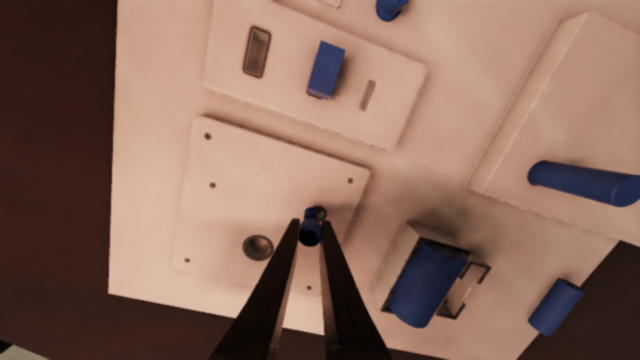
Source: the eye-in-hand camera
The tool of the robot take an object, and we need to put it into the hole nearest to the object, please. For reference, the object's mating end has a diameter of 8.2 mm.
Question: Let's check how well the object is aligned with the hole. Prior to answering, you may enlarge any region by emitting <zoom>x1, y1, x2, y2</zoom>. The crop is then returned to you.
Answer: <zoom>270, 150, 370, 250</zoom>
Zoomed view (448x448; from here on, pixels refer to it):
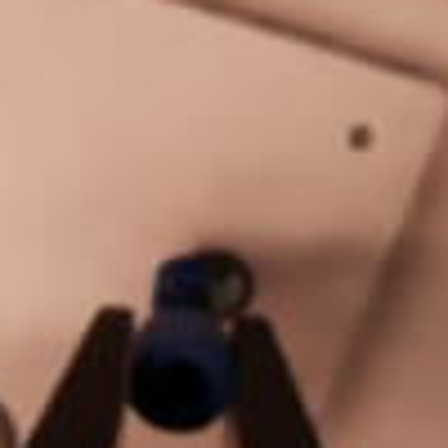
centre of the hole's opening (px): (212, 287)
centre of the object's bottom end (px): (181, 281)
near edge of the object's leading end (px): (180, 255)
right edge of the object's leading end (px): (209, 280)
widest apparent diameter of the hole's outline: 59 px
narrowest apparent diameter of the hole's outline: 53 px
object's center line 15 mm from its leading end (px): (181, 333)
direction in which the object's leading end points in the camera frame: [-0.04, -0.29, 0.96]
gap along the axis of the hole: 2.7 mm
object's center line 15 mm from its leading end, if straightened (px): (181, 333)
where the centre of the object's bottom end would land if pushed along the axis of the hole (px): (181, 273)
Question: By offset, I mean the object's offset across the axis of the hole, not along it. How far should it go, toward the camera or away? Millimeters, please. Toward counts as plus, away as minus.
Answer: -2.6 mm
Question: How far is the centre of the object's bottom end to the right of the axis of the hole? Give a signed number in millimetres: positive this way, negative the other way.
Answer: -4.6
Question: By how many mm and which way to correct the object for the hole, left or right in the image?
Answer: 4.6 mm right
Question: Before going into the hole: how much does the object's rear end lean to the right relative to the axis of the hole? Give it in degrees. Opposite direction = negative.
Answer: 0.1
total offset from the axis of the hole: 5.3 mm
